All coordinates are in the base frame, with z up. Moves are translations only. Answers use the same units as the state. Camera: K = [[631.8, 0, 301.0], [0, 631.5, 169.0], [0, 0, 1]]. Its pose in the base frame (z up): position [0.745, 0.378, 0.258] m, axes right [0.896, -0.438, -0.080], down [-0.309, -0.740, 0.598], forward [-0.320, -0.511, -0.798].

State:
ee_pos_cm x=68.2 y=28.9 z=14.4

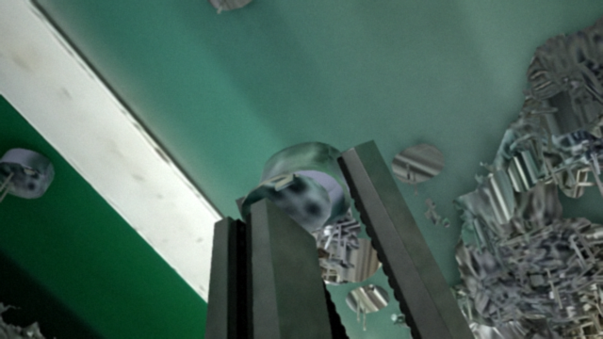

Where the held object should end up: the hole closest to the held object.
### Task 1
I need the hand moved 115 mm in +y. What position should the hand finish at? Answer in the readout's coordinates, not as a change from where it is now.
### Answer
x=68.2 y=40.4 z=14.4
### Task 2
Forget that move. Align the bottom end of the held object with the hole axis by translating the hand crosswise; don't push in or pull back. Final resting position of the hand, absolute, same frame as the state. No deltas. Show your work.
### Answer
Now at x=68.2 y=28.9 z=14.4
Move by x=-0.1 y=-0.9 z=0.0
x: 68.2 - 0.1 = 68.1
y: 28.9 - 0.9 = 28.0
z: 14.4 + 0.0 = 14.4
So: x=68.1 y=28.0 z=14.4
